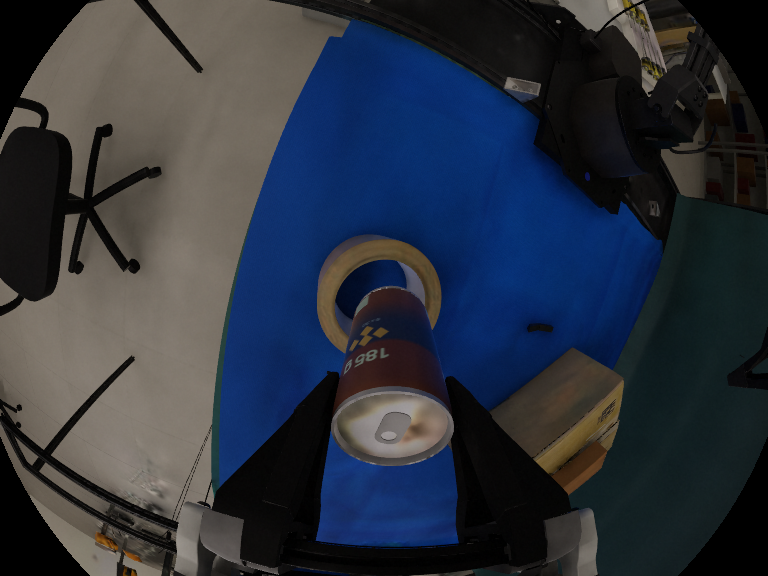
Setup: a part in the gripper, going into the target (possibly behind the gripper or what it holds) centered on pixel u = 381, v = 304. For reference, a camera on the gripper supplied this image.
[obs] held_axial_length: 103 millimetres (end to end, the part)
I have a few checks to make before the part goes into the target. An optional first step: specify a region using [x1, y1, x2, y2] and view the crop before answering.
[290, 210, 560, 480]
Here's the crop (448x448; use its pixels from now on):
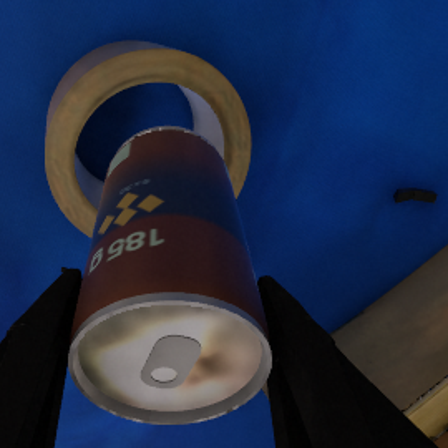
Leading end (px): (167, 179)
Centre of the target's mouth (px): (151, 156)
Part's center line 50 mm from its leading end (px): (168, 249)
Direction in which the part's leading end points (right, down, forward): [0.01, -0.38, 0.93]
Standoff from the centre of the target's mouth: 34 mm
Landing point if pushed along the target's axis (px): (151, 155)
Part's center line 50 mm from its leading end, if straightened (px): (203, 232)

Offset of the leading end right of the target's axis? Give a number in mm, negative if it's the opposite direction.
0

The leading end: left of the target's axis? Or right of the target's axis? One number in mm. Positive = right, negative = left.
0

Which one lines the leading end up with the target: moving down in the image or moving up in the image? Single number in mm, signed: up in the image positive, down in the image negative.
-1

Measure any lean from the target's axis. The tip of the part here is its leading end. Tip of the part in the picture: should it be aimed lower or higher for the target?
lower

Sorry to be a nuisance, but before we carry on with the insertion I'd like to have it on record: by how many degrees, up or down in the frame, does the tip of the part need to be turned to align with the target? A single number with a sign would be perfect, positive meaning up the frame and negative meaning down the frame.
-6.9°
